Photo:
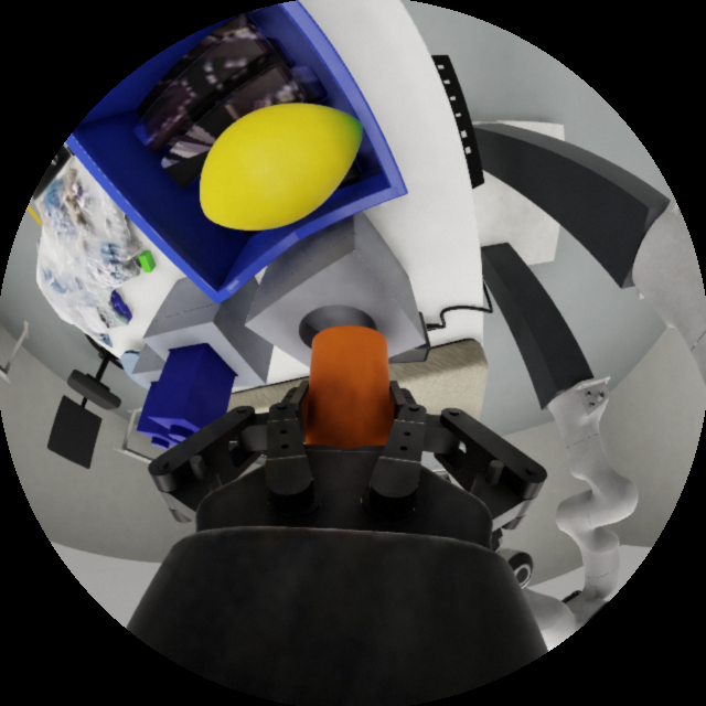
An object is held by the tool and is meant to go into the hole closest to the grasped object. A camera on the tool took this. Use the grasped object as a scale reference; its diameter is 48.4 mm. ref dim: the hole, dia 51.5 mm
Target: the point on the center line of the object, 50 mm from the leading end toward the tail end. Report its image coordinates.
(348, 422)

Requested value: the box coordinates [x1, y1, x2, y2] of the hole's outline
[298, 305, 376, 356]

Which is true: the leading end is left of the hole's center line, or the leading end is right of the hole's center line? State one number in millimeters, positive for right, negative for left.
8.0

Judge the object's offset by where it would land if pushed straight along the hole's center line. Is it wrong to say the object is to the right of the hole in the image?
No

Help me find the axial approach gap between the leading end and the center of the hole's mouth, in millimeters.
9.1 mm

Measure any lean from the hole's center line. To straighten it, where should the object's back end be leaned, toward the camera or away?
It should be leaned toward the camera.

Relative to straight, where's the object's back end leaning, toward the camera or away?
It's leaning away from the camera.

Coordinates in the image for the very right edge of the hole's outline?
(377, 334)

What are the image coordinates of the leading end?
(349, 344)

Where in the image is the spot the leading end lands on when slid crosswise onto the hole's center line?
(337, 344)

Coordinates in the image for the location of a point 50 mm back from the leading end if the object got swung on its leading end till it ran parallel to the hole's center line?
(350, 418)

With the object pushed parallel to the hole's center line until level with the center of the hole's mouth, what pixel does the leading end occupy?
(349, 333)

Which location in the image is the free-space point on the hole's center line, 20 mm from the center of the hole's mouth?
(337, 358)

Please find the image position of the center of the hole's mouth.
(337, 333)

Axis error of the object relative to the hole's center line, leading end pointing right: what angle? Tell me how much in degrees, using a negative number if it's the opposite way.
1
